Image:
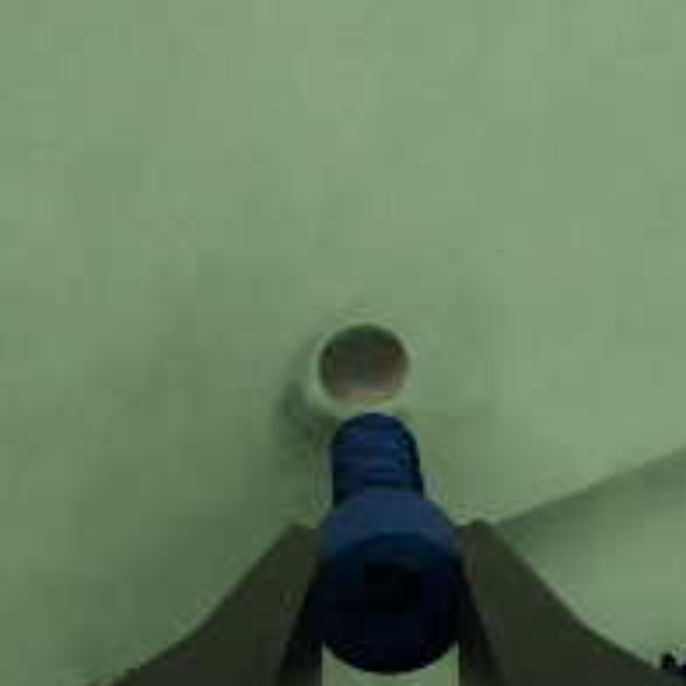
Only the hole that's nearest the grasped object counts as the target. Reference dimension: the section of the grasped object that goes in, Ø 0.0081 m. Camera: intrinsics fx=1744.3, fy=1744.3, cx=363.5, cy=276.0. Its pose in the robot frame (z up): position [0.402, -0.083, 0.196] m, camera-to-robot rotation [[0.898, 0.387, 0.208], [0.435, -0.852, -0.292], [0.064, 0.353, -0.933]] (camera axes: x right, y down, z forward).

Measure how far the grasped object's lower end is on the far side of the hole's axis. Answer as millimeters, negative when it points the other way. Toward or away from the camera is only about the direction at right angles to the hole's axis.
1.6

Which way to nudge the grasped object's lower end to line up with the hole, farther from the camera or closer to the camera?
closer

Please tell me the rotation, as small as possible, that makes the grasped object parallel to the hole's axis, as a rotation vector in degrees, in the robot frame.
[1, 2, 0]

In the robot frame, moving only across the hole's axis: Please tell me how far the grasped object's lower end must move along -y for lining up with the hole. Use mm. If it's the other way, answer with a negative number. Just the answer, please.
-1.5

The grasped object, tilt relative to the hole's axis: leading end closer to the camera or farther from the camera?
farther

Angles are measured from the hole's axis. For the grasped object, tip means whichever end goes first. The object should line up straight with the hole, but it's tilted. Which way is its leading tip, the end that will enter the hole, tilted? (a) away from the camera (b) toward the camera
a

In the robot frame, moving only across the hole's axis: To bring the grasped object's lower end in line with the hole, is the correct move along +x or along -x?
-x

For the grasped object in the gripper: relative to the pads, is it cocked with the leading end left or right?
left

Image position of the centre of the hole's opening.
[363, 367]

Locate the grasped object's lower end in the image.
[373, 452]

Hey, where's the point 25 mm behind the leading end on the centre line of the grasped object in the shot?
[388, 586]

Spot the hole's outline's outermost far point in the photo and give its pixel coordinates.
[370, 407]

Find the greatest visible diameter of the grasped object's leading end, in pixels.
89 px

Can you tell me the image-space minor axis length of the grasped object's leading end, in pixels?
80 px

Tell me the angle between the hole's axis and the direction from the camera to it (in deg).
24°

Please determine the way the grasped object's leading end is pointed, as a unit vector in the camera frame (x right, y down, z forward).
[-0.04, -0.32, 0.95]

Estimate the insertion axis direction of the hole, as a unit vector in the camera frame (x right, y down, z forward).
[-0.06, -0.35, 0.93]

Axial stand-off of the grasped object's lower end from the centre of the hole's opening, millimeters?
15.8 mm

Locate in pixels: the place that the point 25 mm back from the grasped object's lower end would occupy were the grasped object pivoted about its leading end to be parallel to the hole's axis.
[396, 594]

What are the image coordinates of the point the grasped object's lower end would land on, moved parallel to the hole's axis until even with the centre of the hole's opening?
[363, 382]
